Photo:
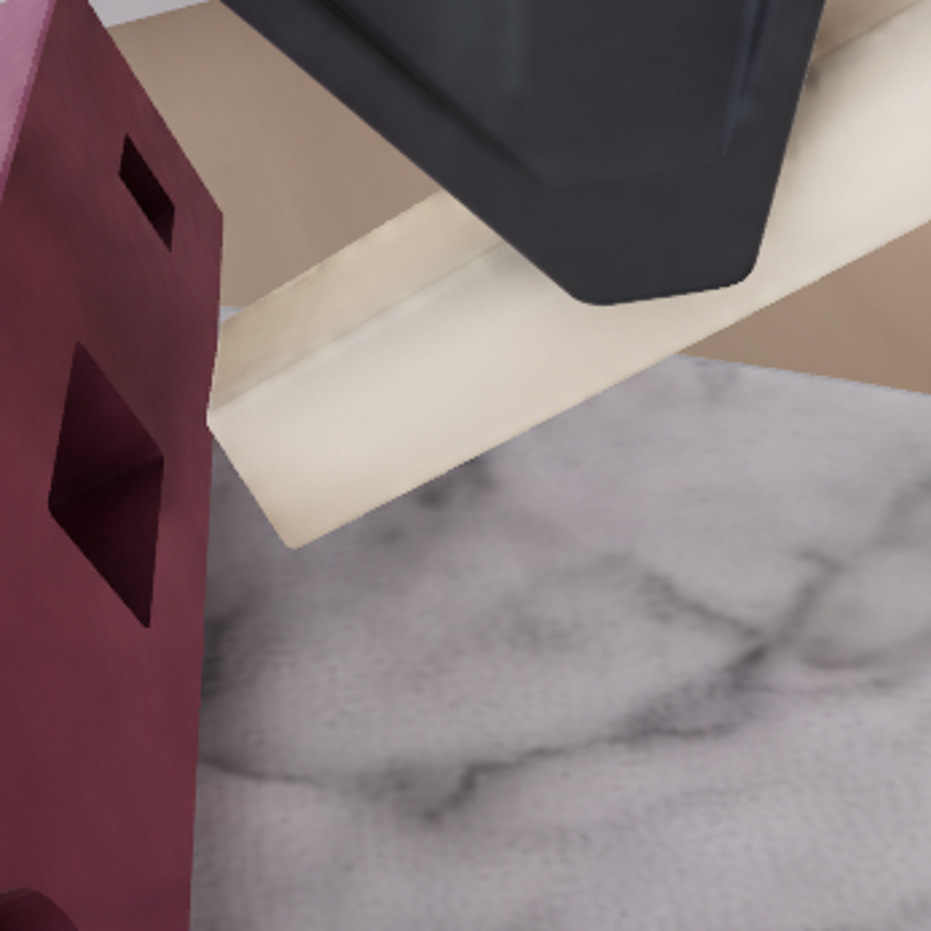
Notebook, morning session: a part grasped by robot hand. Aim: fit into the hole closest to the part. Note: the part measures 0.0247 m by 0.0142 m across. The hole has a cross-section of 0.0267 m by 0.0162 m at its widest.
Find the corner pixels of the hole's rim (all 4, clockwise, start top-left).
(76, 336), (164, 454), (149, 633), (46, 510)
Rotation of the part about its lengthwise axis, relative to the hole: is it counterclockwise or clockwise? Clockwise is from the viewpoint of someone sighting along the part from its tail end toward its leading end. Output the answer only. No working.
Clockwise
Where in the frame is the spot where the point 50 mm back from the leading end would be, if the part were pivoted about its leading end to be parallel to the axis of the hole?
(848, 148)
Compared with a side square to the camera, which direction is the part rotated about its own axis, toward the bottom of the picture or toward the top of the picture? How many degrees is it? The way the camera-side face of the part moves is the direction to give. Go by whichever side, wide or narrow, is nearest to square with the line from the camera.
Down, 19°
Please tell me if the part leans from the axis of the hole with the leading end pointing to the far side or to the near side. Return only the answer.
Near side
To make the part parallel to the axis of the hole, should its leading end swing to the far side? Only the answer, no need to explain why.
Yes
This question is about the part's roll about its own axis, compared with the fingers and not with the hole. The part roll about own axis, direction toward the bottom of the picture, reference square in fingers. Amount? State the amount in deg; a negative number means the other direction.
-13
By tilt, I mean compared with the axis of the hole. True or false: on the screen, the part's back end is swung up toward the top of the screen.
True
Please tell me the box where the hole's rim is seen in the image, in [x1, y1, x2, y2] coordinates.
[46, 336, 164, 633]
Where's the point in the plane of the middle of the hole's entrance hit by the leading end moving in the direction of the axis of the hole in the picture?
(122, 493)
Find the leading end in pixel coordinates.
(250, 432)
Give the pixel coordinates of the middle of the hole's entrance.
(111, 479)
